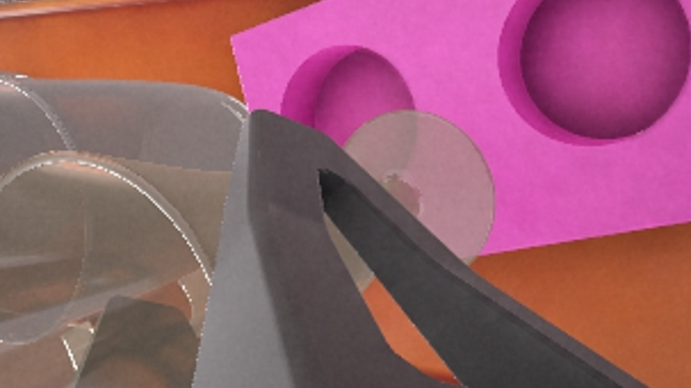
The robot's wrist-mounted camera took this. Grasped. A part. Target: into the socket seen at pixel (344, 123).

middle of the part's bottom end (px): [411, 197]
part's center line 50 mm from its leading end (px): [301, 237]
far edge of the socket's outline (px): [282, 140]
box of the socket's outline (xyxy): [280, 44, 416, 200]
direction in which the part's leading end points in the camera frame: [0.52, -0.12, 0.85]
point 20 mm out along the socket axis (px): [307, 128]
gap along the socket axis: 19 mm
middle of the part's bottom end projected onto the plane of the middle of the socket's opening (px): [440, 186]
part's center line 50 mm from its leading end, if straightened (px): [302, 236]
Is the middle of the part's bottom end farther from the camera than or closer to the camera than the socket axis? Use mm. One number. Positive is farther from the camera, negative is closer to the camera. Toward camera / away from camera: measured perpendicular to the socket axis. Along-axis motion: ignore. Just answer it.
-23
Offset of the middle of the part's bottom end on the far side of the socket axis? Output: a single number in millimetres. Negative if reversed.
-23
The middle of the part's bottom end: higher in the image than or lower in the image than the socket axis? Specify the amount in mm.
lower, 22 mm
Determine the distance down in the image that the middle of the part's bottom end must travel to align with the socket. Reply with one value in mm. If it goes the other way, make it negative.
-22
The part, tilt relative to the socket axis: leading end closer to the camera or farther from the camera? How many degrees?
closer, 0.1 degrees
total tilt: 0.2 degrees
